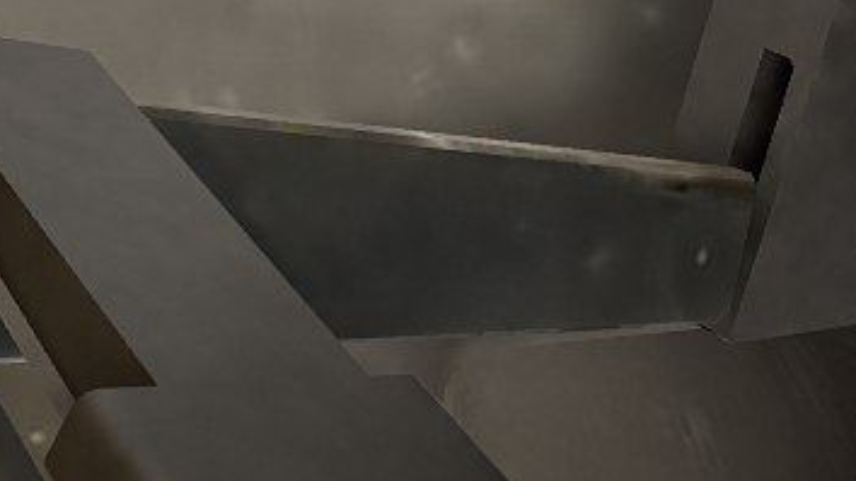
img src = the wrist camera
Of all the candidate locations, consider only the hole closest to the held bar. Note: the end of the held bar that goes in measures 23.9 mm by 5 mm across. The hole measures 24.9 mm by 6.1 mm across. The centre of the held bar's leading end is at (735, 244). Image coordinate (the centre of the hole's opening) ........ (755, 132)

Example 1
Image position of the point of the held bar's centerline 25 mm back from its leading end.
(621, 242)

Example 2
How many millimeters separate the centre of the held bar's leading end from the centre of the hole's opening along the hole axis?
2.0 mm

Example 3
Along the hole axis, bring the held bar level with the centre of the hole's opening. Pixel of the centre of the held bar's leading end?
(743, 244)

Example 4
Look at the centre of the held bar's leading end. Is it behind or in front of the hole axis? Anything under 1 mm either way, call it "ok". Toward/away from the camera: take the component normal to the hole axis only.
Behind

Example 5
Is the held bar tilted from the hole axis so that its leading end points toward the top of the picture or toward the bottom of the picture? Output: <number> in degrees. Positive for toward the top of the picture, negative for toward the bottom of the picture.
-3

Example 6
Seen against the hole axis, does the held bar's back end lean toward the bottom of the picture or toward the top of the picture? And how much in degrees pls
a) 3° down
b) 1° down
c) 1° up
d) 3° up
d

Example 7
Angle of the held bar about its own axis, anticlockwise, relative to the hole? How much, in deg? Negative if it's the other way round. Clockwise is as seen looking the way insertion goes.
8

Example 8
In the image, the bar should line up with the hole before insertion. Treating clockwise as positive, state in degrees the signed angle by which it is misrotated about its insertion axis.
-8°

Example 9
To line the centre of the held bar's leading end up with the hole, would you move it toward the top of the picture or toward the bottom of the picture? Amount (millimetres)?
16.7 mm up

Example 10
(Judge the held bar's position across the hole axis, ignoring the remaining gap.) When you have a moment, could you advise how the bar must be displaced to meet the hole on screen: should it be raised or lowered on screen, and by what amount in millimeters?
Raised, 16.7 mm

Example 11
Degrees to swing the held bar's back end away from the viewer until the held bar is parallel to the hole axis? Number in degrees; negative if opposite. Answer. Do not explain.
-4

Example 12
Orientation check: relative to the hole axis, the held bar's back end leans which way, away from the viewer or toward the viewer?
Away
